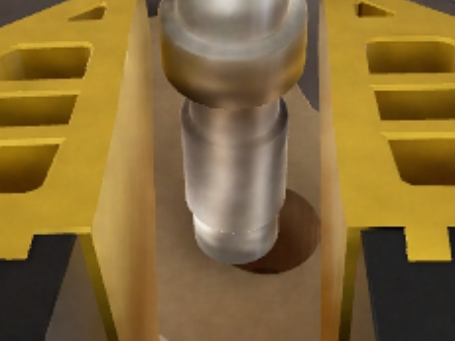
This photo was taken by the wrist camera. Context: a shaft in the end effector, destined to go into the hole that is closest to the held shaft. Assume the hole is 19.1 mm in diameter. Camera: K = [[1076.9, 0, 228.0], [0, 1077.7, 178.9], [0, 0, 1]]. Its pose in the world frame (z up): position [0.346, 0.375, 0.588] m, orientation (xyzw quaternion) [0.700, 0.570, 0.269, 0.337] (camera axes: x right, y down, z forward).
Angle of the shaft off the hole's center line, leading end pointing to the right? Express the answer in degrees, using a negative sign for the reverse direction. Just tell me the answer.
0

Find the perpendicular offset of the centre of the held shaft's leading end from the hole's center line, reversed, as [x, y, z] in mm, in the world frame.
[1.0, 4.9, -3.1]

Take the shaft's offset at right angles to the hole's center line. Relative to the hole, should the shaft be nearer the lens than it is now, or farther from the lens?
Farther

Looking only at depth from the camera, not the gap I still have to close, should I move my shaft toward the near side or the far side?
Toward the far side.

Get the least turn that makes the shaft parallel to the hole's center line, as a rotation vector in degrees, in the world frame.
[0, 0, 0]

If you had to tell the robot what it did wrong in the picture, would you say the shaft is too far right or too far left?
I'd say it's too far left.

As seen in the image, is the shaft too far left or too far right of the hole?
Too far left

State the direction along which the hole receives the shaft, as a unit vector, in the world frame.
[0.98, -0.19, 0.00]

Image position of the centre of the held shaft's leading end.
(236, 232)

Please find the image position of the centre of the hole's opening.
(265, 228)

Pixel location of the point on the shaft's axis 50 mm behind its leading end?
(233, 8)

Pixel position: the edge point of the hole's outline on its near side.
(266, 274)

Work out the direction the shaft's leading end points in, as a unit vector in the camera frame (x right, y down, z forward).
[0.01, 0.64, 0.77]

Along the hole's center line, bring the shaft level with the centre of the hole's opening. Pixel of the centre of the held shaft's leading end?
(236, 242)
